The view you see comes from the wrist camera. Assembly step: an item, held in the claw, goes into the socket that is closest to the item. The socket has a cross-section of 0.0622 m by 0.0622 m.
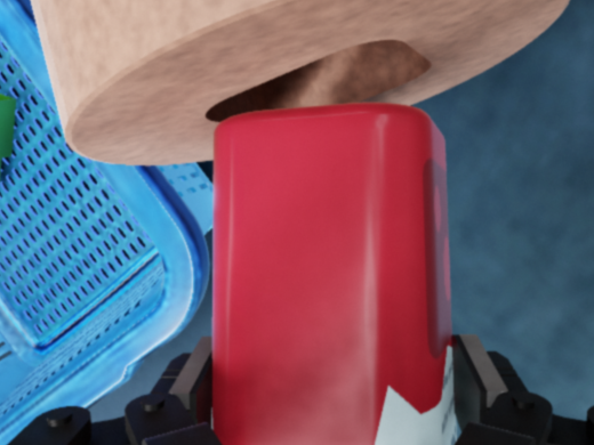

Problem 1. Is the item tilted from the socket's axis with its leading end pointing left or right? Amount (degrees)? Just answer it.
right, 16°
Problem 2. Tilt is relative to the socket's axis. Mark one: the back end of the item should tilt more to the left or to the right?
right
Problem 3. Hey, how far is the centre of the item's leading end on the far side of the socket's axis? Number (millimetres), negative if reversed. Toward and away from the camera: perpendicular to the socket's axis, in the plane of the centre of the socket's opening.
-4
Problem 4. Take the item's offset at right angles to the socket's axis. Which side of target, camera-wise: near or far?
Near.
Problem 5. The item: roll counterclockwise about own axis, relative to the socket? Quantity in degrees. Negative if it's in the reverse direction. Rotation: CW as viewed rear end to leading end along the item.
-6
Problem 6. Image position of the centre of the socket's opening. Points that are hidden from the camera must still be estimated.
(324, 91)
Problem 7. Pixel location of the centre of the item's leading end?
(335, 124)
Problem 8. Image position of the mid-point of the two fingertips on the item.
(338, 366)
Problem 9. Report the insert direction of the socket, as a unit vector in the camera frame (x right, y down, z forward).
[-0.29, -0.95, 0.11]
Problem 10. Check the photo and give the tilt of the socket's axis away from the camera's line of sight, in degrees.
76°
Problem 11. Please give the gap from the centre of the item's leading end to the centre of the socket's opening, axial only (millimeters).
12 mm
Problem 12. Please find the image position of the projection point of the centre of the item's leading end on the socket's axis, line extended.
(335, 127)
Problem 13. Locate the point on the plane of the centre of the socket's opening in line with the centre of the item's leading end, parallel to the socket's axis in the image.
(324, 87)
